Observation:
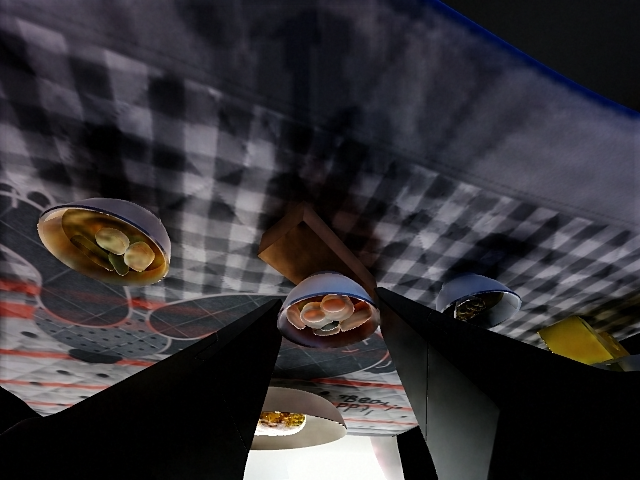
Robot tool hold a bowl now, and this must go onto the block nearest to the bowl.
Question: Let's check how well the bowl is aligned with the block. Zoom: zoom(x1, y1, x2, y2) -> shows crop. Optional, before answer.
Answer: zoom(220, 140, 440, 360)
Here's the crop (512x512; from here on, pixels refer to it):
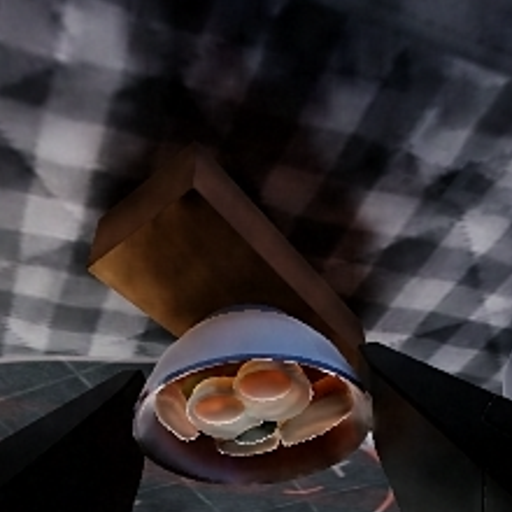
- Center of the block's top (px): (245, 325)
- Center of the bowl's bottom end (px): (246, 339)
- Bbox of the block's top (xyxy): [74, 187, 382, 416]
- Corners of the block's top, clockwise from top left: (74, 264), (194, 187), (382, 374), (279, 416)
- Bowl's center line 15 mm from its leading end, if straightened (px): (249, 404)
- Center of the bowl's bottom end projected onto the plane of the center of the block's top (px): (246, 334)
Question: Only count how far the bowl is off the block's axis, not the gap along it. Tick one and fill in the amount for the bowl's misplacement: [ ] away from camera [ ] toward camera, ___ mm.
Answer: Away from camera, 2.9 mm
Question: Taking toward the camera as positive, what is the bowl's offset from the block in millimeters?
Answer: -2.9 mm
